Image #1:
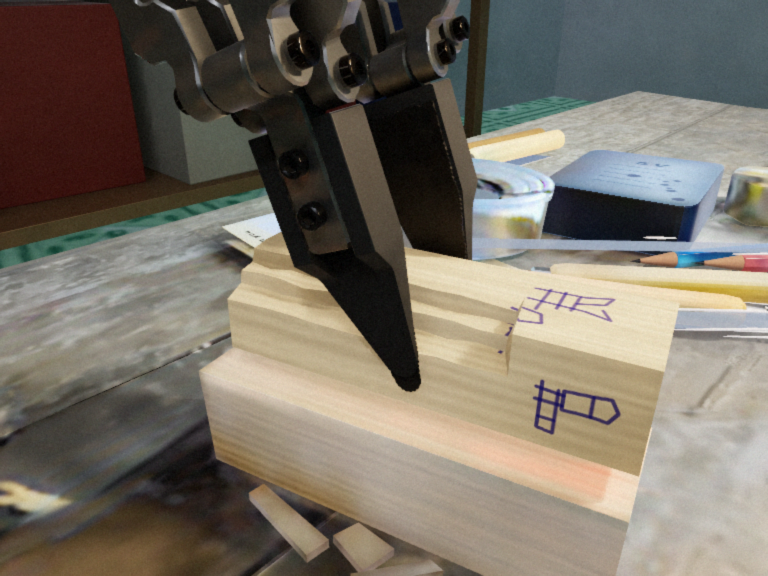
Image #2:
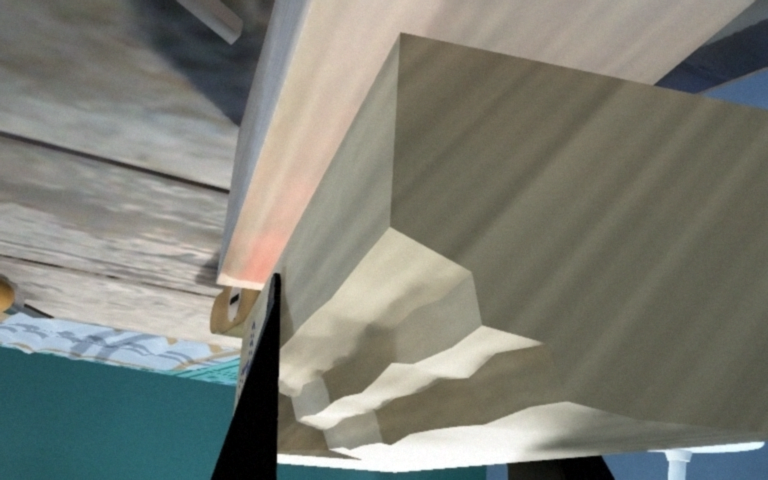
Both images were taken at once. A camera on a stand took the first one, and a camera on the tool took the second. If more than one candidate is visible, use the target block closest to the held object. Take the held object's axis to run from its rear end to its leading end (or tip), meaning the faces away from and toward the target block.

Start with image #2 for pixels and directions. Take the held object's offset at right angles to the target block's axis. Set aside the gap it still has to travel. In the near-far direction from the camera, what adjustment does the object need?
Move it nearer the camera.
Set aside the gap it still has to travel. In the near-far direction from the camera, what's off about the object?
It's too far from the camera.
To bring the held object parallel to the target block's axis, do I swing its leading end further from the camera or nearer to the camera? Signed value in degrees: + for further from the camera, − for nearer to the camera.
0
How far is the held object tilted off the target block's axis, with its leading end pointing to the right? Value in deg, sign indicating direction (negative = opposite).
0
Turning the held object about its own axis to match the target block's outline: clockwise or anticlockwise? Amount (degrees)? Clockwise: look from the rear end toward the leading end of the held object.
0°
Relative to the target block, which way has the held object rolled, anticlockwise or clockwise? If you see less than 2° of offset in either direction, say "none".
none
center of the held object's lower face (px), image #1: (432,369)
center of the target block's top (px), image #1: (409,396)
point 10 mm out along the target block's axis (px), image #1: (410,362)
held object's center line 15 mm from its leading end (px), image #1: (435,315)
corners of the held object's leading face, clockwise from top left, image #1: (232,346), (299,300), (657,395), (638,476)
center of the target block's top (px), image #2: (377,198)
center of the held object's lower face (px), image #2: (401,260)
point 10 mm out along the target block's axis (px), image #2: (371,275)
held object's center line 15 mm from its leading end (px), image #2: (394,377)
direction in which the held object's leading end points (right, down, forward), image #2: [0.06, -0.95, 0.32]
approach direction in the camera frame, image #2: [0.07, -0.94, 0.32]
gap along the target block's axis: 6 mm
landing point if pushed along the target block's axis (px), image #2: (405,214)
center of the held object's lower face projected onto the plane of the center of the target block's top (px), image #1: (431,391)
